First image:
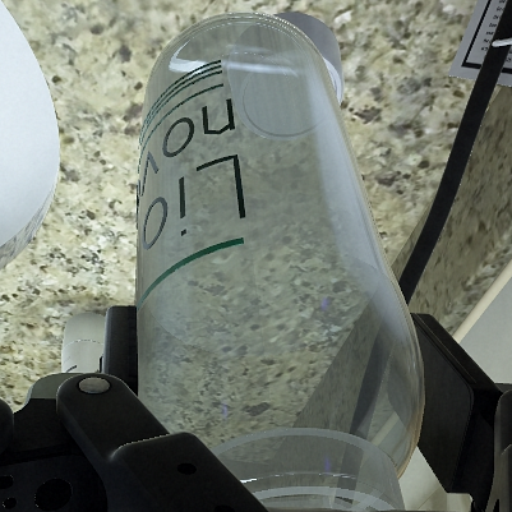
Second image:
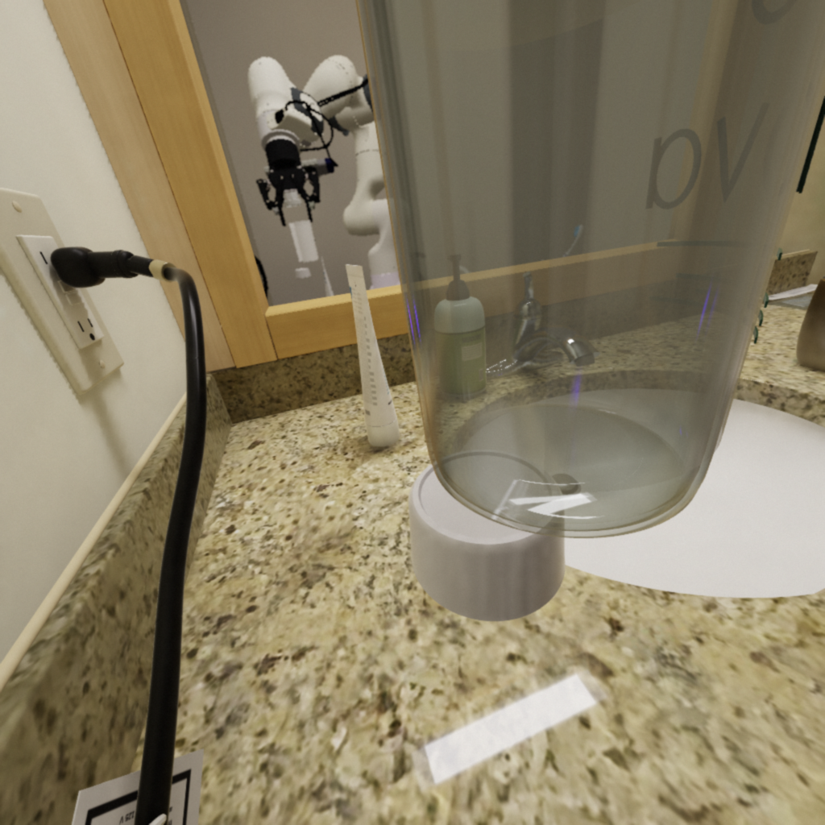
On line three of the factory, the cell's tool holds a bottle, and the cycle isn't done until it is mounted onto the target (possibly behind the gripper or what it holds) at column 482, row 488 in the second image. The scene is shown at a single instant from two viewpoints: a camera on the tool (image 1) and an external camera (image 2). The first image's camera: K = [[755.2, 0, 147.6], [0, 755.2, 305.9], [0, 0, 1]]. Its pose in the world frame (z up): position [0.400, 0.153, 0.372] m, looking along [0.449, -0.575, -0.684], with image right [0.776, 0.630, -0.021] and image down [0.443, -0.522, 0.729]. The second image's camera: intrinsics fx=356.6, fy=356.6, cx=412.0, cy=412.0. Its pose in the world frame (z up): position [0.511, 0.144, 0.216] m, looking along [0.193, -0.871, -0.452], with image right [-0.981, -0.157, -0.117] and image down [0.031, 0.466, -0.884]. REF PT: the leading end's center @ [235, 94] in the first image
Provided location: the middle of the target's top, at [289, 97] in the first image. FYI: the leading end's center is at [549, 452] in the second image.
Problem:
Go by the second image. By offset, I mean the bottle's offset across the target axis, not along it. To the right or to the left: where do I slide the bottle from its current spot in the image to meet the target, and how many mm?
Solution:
To the left, 15 mm
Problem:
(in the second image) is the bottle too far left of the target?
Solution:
no
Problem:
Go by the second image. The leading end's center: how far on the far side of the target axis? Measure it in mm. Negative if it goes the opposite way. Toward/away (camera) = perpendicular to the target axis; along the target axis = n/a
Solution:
+10
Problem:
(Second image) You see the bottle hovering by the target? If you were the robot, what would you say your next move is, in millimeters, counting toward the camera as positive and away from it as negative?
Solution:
+10 mm
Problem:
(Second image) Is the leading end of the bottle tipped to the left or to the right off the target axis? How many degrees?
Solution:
1.5 degrees right
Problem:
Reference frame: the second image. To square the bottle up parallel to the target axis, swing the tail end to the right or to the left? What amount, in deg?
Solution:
1.5 degrees right
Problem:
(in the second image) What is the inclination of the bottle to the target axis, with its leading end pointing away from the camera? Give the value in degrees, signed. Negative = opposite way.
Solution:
-0.2
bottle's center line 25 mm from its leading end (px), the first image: [241, 143]
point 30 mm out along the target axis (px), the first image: [301, 154]
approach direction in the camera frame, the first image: [0.02, -0.73, 0.68]
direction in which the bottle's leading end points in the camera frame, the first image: [0.00, -0.74, 0.67]
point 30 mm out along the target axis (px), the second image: [477, 360]
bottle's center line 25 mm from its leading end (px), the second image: [553, 348]
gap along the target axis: 4 mm
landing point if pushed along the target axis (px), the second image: [548, 465]
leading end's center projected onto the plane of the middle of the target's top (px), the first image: [234, 87]
